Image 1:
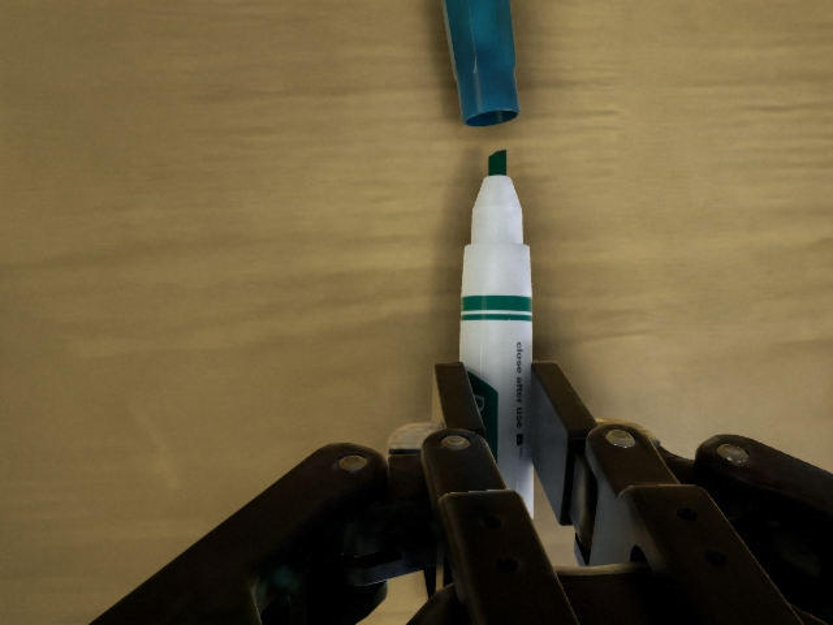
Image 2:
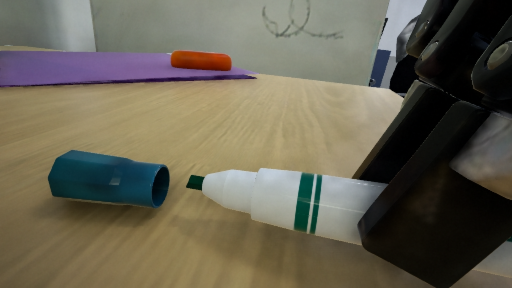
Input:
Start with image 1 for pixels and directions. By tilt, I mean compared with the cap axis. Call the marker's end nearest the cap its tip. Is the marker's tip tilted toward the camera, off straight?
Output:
No.

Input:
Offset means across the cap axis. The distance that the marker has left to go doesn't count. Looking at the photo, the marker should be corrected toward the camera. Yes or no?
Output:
No

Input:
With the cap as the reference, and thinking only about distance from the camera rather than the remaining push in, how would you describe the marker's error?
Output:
Closer to the camera than the target

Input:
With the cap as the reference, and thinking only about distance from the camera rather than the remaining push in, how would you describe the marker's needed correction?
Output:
Further from the camera

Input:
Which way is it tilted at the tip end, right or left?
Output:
right

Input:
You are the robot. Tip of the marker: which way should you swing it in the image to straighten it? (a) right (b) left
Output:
b

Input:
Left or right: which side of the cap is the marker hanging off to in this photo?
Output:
right

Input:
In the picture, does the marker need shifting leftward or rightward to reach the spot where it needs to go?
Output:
It needs shifting leftward.
